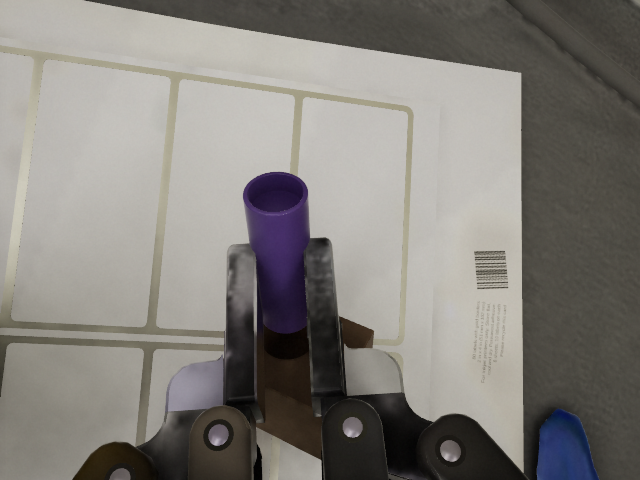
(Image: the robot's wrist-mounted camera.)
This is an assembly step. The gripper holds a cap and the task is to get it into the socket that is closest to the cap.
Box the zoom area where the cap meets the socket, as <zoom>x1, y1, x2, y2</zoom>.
<zoom>180, 130, 410, 360</zoom>
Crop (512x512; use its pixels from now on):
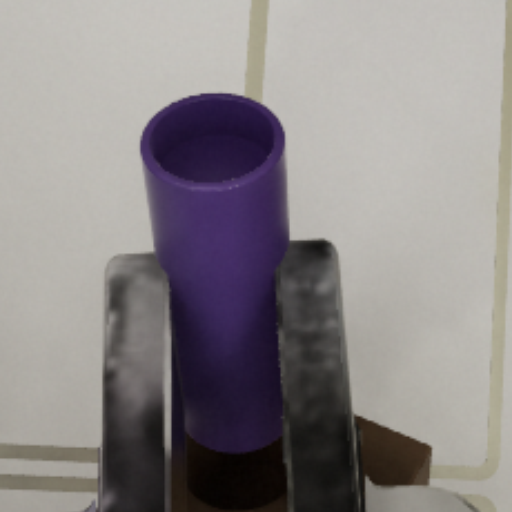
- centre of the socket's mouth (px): (240, 457)
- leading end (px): (237, 404)
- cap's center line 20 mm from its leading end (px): (227, 298)
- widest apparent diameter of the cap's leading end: 120 px
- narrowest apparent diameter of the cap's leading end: 97 px
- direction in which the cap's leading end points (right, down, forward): [0.01, 0.68, 0.73]
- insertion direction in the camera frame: [0.01, 0.68, 0.73]
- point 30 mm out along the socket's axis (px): (225, 305)
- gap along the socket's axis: 10.6 mm
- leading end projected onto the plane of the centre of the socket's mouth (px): (241, 453)
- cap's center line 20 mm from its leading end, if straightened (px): (227, 298)

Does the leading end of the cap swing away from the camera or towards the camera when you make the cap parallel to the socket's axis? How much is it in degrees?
0.0°

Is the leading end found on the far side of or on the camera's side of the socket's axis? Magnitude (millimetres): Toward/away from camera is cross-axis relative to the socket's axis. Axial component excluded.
far side, 0.6 mm

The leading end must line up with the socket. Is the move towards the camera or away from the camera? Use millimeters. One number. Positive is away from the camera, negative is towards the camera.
-0.6
